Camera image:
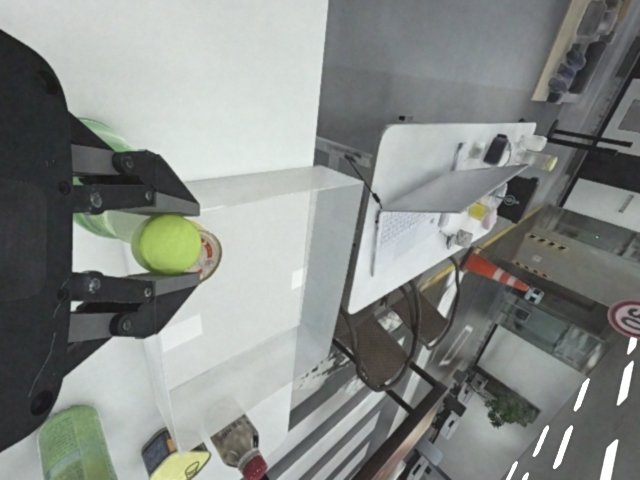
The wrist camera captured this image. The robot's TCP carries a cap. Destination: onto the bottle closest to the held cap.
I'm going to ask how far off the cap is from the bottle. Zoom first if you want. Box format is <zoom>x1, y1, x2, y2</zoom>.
<zoom>80, 160, 230, 310</zoom>
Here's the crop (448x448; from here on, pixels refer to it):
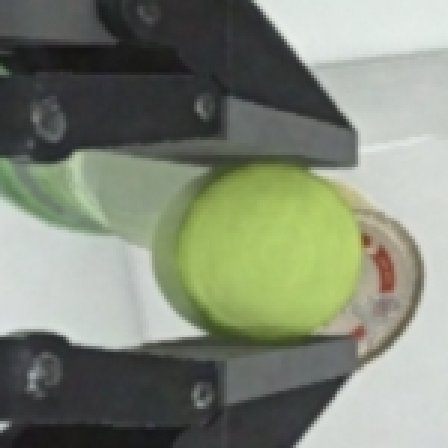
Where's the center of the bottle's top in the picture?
(178,190)
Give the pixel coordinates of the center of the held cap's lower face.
(250,251)
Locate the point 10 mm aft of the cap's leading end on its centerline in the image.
(273,251)
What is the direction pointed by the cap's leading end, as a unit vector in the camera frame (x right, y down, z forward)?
[-0.74, 0.01, 0.68]
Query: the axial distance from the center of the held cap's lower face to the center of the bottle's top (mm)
26.8
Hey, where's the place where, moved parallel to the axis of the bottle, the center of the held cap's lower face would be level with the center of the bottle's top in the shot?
(199,190)
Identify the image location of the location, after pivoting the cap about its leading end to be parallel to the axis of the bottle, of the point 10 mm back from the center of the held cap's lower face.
(271,278)
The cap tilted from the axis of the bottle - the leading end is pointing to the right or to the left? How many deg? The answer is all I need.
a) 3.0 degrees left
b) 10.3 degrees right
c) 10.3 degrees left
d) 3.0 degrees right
c
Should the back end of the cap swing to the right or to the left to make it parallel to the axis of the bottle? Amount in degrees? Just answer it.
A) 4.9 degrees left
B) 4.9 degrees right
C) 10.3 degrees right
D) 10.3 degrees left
D
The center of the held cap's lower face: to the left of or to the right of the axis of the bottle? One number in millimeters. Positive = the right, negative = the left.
3.4
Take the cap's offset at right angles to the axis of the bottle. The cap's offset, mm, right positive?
3.4 mm
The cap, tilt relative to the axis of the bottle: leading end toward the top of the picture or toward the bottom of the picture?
down
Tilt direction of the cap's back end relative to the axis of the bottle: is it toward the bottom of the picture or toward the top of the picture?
up
